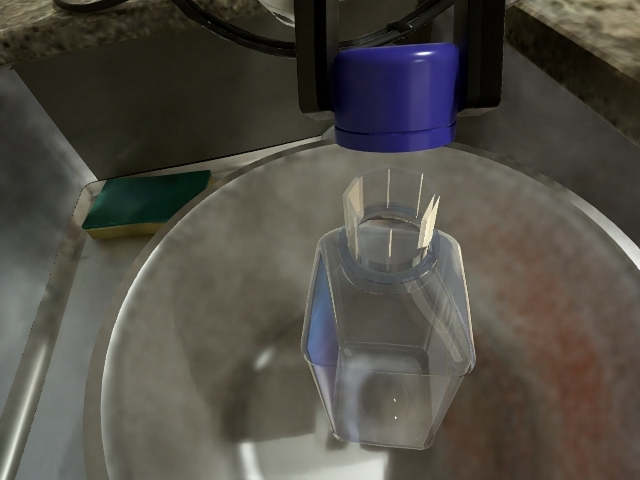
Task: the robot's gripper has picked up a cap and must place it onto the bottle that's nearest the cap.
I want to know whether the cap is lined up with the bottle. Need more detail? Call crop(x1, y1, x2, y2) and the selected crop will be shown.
crop(300, 20, 640, 360)
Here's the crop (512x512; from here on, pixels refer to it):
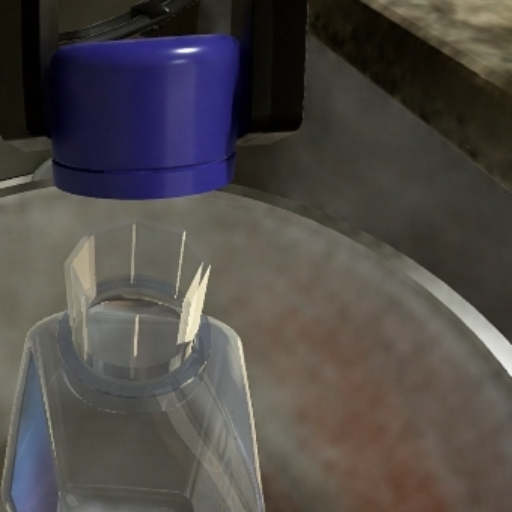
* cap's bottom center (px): [140, 176]
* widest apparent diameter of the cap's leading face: 181 px
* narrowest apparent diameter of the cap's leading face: 40 px
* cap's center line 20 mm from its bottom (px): [143, 52]
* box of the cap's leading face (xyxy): [52, 158, 233, 199]
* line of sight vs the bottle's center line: 46°
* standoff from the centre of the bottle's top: 11.0 mm
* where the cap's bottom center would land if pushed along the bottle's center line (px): [138, 224]
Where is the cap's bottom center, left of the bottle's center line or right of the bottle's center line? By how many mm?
right, 0.2 mm
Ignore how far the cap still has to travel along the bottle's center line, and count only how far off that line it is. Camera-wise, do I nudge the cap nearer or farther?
nearer
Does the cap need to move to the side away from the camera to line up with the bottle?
No
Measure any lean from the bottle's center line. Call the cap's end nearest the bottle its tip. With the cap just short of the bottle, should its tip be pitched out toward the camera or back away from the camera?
Back away from the camera
